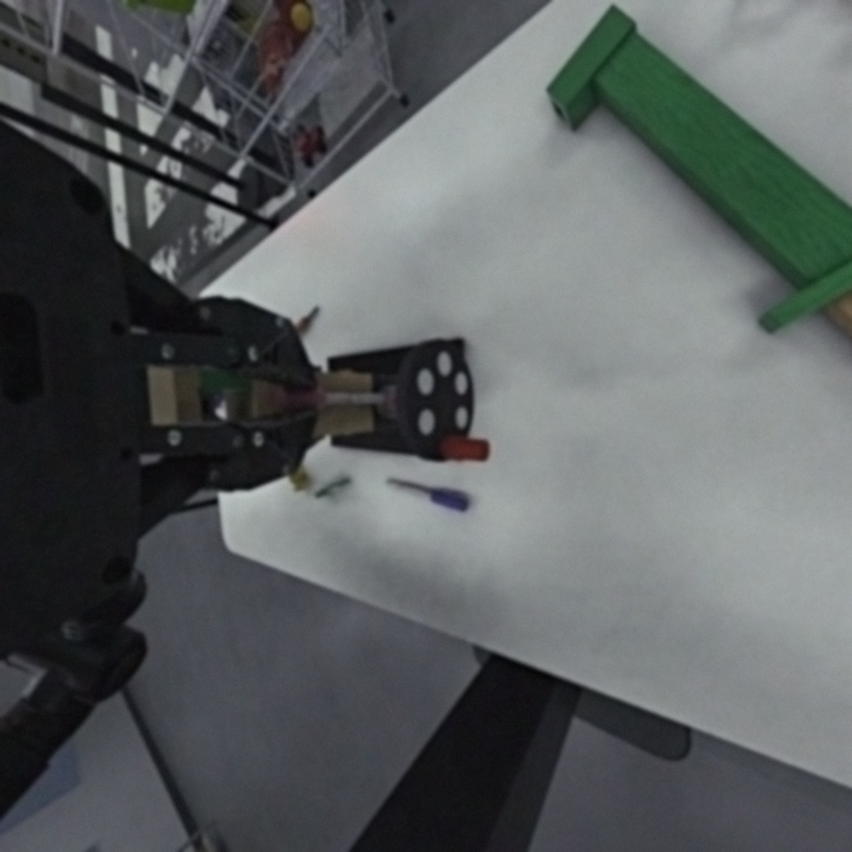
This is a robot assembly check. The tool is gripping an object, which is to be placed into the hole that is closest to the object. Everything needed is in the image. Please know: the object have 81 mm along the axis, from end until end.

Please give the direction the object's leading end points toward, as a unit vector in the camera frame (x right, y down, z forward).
[0.62, -0.07, 0.78]

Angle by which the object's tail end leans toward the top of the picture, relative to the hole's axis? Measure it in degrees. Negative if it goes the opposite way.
0.6

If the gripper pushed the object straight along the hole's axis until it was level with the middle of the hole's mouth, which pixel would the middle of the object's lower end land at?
[393, 398]

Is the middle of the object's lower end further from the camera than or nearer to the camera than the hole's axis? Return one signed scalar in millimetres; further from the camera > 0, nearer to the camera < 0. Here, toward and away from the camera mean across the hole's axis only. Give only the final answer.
2.0

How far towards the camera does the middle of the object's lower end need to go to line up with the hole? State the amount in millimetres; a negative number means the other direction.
2.0

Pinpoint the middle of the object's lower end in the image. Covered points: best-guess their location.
[385, 398]

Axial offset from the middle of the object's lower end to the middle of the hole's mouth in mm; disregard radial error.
9.4 mm

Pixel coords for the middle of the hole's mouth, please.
[395, 402]
